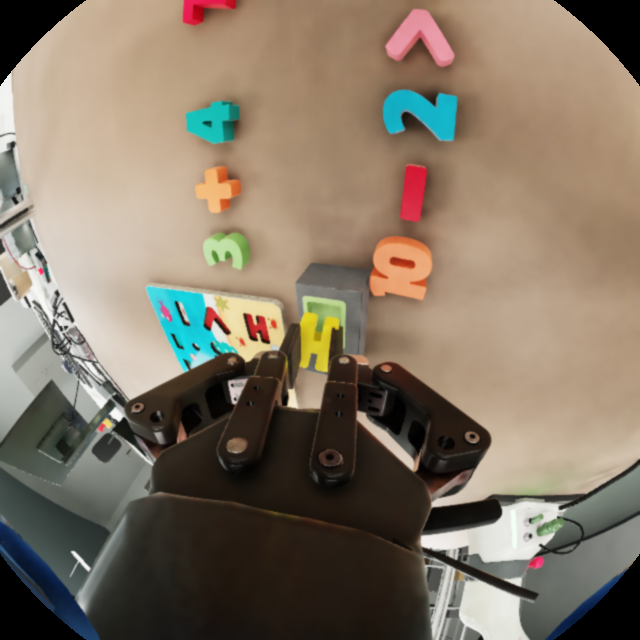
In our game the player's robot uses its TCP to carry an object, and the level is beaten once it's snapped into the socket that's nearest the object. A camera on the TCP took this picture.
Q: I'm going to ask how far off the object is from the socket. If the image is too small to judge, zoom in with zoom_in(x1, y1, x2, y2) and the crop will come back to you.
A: zoom_in(270, 270, 380, 380)
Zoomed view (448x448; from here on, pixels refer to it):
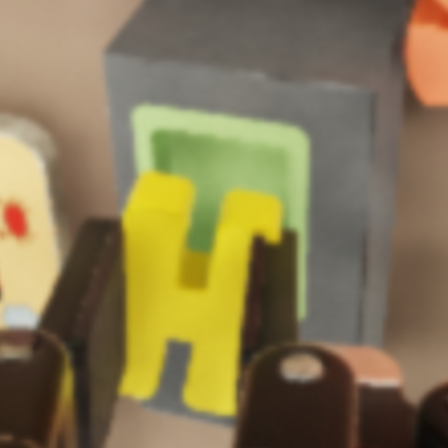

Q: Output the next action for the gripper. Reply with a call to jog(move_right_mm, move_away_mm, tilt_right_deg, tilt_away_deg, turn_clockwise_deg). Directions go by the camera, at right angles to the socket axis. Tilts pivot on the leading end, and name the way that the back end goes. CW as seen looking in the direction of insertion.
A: jog(0.0, 0.5, -6, 18, -9)

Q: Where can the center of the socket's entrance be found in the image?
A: (221, 219)

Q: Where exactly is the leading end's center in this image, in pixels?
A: (193, 276)

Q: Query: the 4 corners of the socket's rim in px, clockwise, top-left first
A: (149, 126), (290, 147), (288, 304), (162, 281)

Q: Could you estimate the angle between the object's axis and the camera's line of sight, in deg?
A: 27.8°

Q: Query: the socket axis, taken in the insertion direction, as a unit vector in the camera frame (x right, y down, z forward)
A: [0.31, -0.59, 0.75]

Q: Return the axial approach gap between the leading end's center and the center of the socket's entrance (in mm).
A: 15 mm

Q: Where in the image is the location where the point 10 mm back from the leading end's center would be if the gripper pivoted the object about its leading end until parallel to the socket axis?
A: (172, 318)

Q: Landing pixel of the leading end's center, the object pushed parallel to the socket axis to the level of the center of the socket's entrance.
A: (222, 217)

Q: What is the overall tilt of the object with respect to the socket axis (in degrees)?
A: 19.2°
